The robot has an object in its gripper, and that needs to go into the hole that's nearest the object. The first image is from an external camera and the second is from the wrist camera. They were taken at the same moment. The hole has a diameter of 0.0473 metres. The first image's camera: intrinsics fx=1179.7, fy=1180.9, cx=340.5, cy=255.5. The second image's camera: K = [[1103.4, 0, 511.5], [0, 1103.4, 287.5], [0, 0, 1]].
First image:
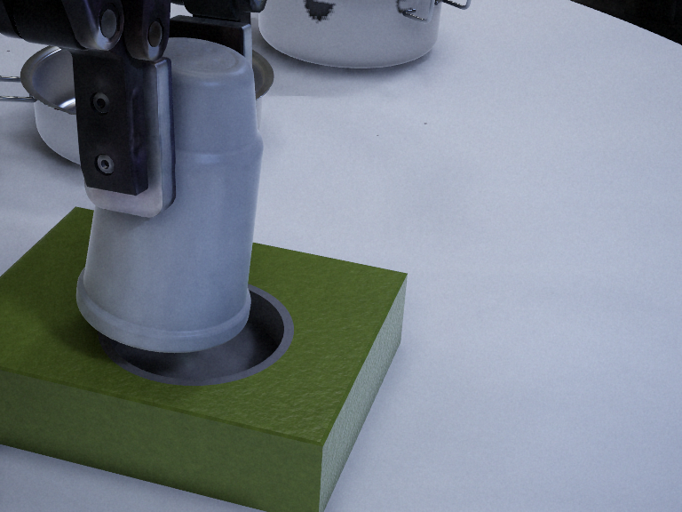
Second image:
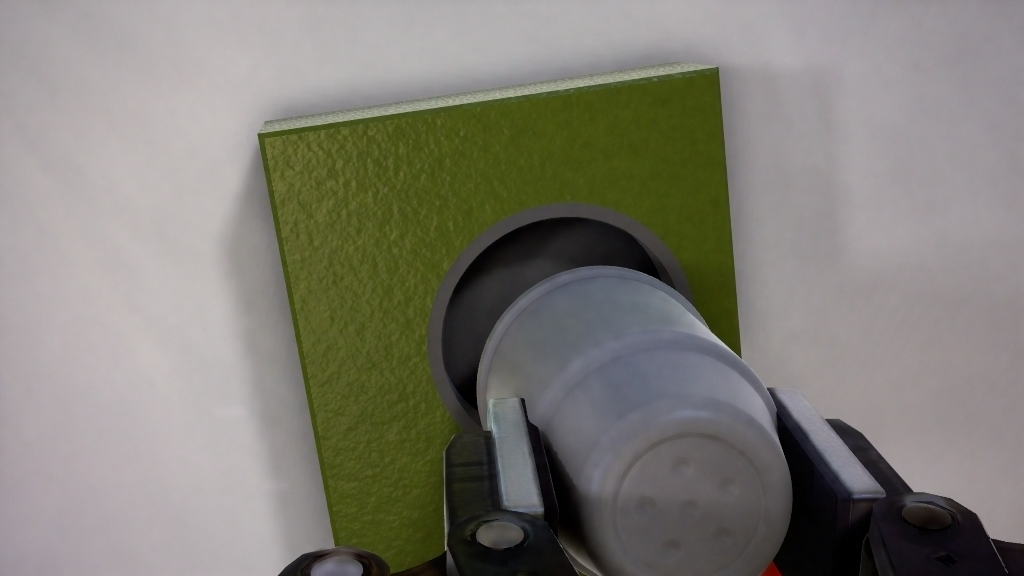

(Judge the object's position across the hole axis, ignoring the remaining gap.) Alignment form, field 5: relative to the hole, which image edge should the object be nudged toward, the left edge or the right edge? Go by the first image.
Right edge

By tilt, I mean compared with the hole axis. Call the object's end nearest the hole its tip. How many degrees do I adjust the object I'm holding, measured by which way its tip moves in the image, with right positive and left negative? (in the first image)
8°

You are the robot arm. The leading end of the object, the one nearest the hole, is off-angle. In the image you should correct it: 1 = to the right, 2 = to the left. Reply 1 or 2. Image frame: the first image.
1
